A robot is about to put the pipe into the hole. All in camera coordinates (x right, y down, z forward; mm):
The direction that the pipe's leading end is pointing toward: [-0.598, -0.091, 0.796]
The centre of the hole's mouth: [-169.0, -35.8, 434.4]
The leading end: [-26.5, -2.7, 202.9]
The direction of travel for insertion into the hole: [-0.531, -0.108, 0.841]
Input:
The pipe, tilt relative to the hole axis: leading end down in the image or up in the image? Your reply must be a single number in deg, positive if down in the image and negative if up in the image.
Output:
+0.6

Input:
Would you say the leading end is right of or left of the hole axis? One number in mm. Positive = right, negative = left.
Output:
-3.3

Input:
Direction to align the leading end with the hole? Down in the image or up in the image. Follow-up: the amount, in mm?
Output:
up, 3.3 mm

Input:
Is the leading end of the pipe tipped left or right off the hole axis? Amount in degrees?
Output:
left, 4.7 degrees
